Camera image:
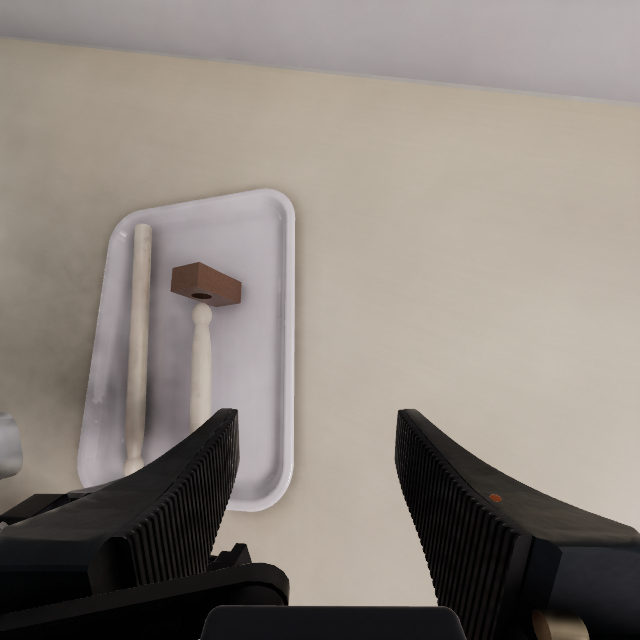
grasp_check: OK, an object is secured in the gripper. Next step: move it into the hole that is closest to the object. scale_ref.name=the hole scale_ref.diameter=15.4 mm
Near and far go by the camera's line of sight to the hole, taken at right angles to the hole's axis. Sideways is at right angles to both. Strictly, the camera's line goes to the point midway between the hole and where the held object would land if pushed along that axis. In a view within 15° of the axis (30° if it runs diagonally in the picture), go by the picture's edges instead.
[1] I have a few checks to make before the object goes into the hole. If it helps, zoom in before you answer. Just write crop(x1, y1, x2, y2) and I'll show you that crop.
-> crop(140, 270, 250, 380)
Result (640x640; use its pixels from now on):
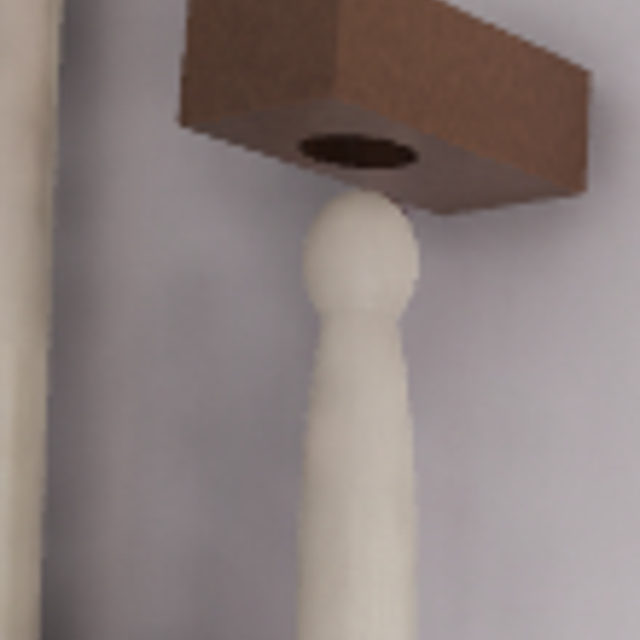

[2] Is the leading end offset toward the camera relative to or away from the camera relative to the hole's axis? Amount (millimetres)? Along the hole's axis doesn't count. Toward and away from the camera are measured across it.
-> Can't tell exactly from this view: probably between 14 mm toward and 2 mm toward. I'd look again from closer, or from another side.

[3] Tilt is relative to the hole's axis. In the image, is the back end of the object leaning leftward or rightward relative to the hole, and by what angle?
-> Rightward, 3°

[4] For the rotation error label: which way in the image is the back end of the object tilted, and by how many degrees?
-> Right, 3°
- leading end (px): [361, 191]
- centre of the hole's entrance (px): [358, 152]
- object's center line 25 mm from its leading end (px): [359, 374]
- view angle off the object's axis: 72°
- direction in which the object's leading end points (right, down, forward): [-0.08, -0.96, 0.25]
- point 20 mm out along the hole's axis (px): [347, 295]
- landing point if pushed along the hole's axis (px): [364, 143]
